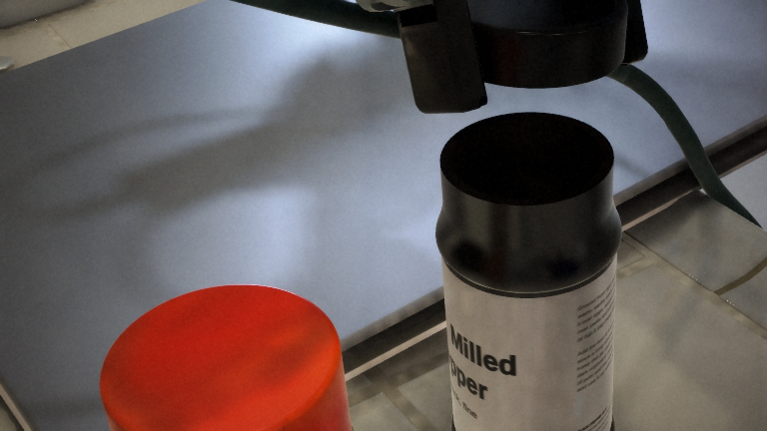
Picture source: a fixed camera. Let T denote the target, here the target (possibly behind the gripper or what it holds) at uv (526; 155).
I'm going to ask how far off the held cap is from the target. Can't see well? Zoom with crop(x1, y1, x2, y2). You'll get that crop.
crop(370, 0, 660, 290)
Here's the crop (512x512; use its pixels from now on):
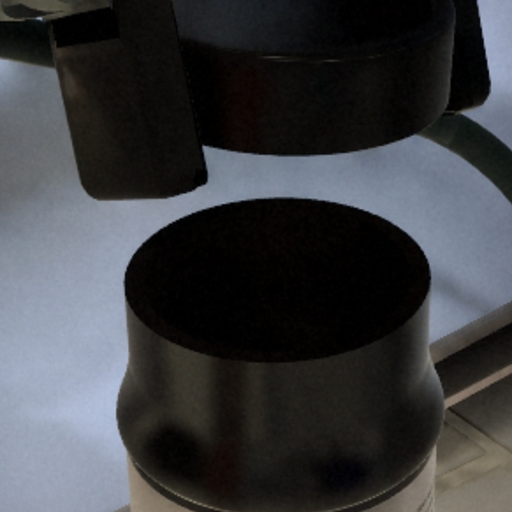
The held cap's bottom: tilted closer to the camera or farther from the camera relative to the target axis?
closer
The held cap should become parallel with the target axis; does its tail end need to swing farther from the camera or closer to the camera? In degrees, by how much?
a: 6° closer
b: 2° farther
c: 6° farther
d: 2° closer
a
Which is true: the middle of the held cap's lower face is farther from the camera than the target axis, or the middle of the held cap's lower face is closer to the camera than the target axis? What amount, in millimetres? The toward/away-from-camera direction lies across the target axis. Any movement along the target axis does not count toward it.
32.4 mm farther
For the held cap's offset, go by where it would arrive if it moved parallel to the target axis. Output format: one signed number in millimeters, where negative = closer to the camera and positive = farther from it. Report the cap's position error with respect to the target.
32.4
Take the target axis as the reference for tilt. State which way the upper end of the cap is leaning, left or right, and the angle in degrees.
Right, 3 degrees
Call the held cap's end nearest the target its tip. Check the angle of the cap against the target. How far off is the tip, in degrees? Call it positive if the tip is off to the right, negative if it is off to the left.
-3°
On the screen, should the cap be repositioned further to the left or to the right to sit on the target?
It should be repositioned further to the left.
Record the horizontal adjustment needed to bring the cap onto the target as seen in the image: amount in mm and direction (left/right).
1.7 mm left
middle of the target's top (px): [276, 274]
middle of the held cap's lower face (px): [286, 93]
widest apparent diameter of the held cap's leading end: 321 px
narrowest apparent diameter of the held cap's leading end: 120 px
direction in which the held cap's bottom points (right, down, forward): [0.02, 0.87, 0.50]
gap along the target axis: 9.6 mm
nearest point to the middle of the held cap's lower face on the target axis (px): [275, 211]
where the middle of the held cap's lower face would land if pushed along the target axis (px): [287, 153]
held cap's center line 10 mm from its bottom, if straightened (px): [285, 28]
